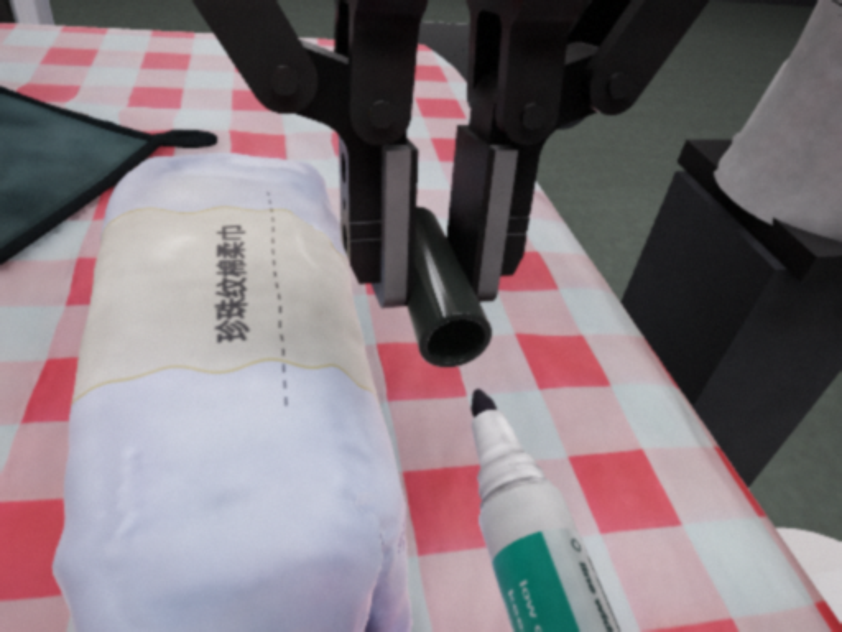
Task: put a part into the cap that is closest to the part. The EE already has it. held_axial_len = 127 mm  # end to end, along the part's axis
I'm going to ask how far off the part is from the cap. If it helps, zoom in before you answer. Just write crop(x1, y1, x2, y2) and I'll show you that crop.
crop(380, 290, 620, 530)
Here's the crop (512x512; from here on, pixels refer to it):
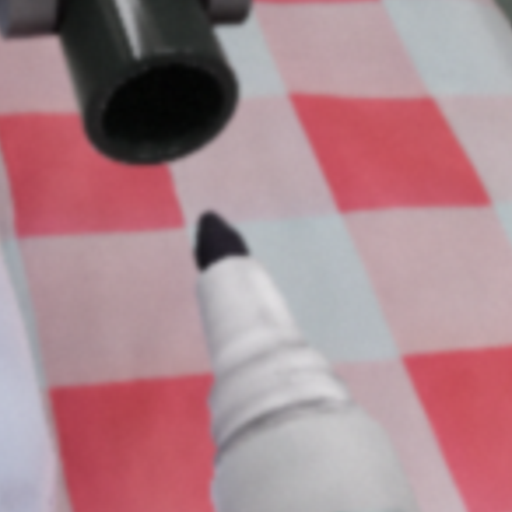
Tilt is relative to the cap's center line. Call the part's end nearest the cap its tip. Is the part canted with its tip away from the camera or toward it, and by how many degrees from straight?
Tip toward the camera, 2°
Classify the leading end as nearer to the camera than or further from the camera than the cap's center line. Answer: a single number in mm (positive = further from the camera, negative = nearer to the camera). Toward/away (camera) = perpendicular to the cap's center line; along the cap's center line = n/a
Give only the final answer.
4.3
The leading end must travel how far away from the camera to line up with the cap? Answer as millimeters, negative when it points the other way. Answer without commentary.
-4.3
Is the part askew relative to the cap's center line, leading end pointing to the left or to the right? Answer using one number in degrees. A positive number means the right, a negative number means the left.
1
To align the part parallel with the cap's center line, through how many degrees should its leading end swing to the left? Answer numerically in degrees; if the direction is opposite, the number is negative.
1
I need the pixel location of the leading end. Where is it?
[207, 215]
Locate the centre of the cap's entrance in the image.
[162, 111]
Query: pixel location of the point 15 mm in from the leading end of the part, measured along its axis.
[255, 344]
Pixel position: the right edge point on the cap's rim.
[222, 88]
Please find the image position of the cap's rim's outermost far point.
[177, 149]
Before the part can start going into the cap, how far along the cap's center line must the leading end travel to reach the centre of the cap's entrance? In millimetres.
11.0 mm
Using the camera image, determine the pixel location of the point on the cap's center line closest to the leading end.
[193, 191]
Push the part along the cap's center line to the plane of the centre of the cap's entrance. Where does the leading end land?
[176, 135]
